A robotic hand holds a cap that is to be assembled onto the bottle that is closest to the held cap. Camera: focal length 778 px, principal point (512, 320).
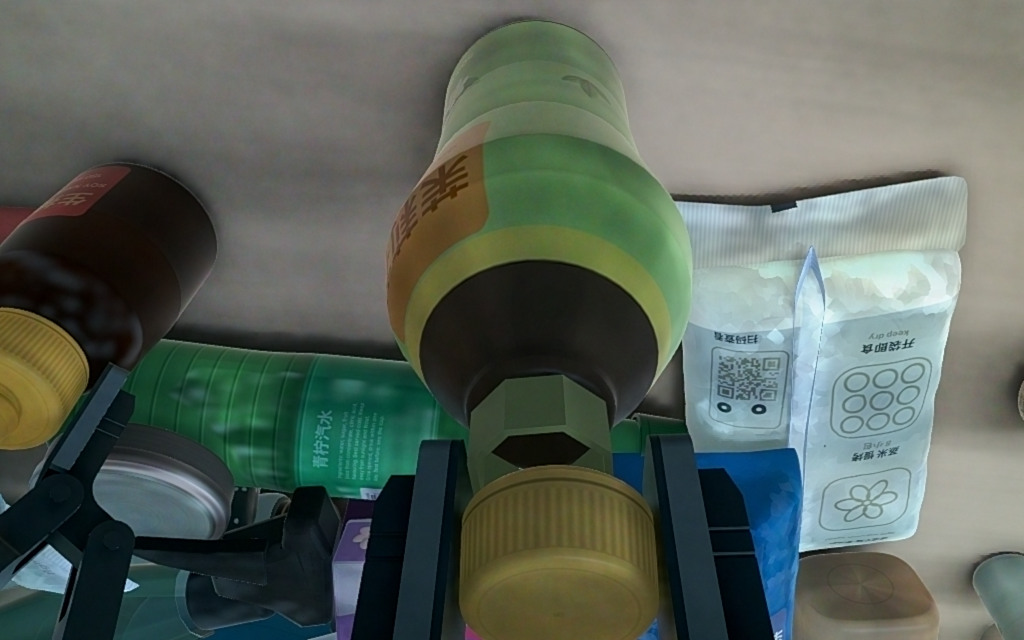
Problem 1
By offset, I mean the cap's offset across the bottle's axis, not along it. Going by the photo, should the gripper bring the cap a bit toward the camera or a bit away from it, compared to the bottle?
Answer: A bit toward the camera, 3.1 mm.
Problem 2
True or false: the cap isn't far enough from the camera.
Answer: False
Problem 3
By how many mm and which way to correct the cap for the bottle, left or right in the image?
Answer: 2.3 mm left
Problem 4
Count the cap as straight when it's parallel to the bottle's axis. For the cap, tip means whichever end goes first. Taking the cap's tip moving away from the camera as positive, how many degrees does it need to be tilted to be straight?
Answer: 4°
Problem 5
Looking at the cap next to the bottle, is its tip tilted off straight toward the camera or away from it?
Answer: Its tip is tilted off toward the camera.
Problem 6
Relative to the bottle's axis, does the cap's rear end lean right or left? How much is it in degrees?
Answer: 1 degree left
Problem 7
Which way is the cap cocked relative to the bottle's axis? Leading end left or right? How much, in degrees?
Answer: 1 degree right
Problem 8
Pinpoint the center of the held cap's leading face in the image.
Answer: (557, 523)
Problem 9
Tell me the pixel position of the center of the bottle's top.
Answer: (542, 479)
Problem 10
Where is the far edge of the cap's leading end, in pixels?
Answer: (558, 577)
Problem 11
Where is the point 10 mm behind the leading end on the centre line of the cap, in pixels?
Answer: (558, 576)
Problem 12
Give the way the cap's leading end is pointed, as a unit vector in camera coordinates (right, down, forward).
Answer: [0.03, -0.63, 0.77]
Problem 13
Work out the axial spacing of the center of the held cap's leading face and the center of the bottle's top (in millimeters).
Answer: 7.0
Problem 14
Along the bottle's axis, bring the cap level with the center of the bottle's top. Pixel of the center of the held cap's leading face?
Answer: (555, 491)
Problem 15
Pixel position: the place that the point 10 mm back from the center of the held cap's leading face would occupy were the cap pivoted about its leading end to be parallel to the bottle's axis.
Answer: (559, 574)
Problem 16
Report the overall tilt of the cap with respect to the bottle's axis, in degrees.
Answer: 4
